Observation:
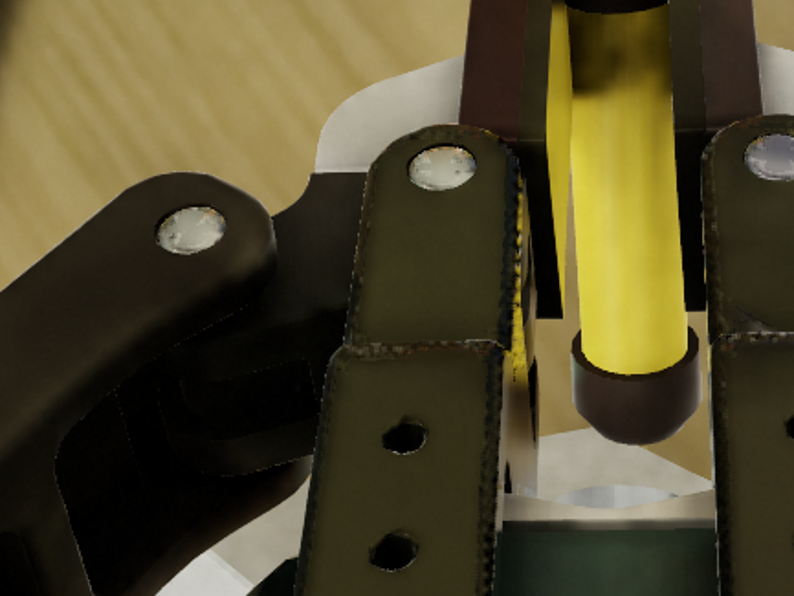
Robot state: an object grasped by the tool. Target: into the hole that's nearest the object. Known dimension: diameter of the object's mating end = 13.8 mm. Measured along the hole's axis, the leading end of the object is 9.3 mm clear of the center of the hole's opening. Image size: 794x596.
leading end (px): (638, 418)
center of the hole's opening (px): (622, 509)
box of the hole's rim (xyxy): [551, 485, 693, 534]
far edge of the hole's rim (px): (622, 484)
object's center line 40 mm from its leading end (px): (622, 78)
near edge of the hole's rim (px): (621, 534)
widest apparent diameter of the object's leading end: 111 px
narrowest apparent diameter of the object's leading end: 64 px
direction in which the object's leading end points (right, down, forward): [0.06, 0.92, 0.38]
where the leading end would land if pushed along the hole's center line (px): (637, 502)
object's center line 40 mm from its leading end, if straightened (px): (644, 47)
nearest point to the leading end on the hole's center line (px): (623, 423)
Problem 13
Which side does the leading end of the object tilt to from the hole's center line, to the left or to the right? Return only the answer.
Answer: right
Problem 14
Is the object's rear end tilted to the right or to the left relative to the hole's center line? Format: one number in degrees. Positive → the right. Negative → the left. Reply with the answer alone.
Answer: -3
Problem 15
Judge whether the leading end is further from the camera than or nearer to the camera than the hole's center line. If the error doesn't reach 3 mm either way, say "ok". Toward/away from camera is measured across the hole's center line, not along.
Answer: ok
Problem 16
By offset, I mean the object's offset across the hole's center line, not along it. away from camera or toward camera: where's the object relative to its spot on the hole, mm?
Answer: away from camera, 2 mm
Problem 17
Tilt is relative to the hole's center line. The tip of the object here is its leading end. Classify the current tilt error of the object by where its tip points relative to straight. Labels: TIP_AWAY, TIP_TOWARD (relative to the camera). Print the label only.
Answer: TIP_AWAY
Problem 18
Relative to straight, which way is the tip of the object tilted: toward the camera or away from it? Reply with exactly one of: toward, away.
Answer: away
